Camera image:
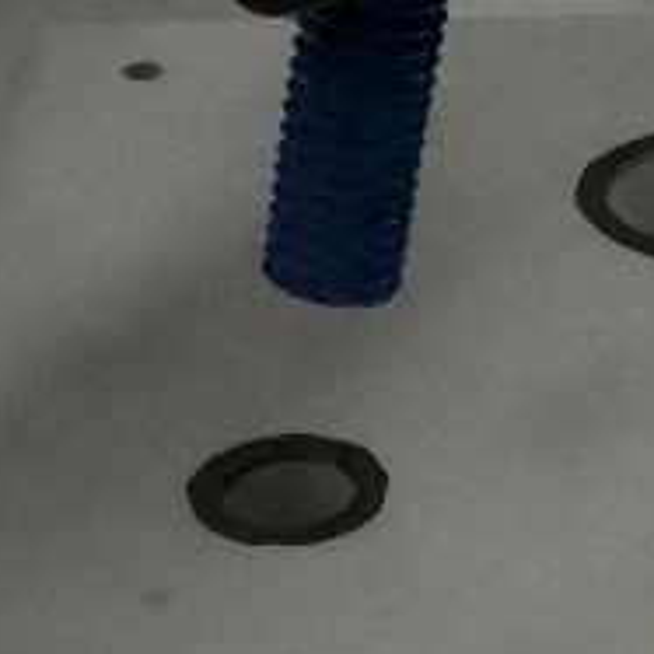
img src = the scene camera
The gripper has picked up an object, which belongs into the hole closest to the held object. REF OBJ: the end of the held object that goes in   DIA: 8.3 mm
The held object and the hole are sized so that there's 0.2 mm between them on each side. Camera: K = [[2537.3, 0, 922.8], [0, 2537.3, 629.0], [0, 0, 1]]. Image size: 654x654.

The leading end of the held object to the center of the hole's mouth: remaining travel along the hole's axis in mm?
18.2 mm

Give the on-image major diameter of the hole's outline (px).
135

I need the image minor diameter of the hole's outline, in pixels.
77

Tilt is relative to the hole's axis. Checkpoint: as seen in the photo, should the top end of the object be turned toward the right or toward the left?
left

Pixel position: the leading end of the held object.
(331, 281)

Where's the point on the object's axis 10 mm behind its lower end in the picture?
(356, 127)

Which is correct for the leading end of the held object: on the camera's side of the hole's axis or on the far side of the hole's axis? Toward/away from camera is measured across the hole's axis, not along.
camera's side

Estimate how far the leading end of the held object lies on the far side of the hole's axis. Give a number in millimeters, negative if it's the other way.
-4.6

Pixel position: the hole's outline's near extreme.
(292, 527)

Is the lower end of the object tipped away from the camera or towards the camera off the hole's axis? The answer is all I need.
towards

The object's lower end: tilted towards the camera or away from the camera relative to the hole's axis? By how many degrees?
5 degrees towards

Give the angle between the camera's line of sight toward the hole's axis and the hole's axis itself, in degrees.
55

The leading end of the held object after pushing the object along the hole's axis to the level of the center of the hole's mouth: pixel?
(355, 523)

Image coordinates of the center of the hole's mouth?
(289, 488)

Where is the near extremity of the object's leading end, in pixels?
(336, 312)

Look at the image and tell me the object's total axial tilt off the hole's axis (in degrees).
14
